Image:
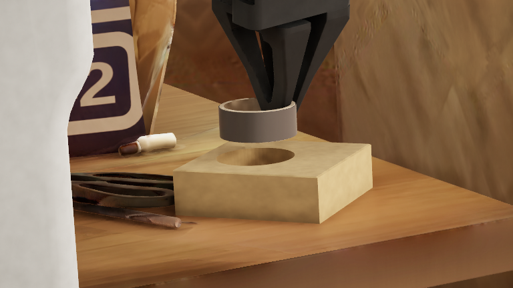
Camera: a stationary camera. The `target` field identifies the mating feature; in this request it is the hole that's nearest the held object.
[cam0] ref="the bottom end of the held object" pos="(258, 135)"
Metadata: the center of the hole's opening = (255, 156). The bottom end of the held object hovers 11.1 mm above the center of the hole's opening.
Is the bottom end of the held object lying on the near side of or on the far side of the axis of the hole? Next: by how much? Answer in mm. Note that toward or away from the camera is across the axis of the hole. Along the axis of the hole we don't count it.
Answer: Can't tell exactly from this view: somewhere between 5 mm to the far side and 16 mm to the far side. I'd look again from closer, or from another side.
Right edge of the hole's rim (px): (294, 154)
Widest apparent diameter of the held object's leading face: 77 px
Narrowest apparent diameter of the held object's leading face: 16 px
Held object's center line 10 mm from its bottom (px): (257, 118)
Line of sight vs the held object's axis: 78.1°
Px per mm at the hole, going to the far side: 0.4
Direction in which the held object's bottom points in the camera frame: [0.04, 0.98, 0.21]
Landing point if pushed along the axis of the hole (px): (259, 154)
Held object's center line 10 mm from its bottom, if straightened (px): (257, 118)
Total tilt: 0.9°
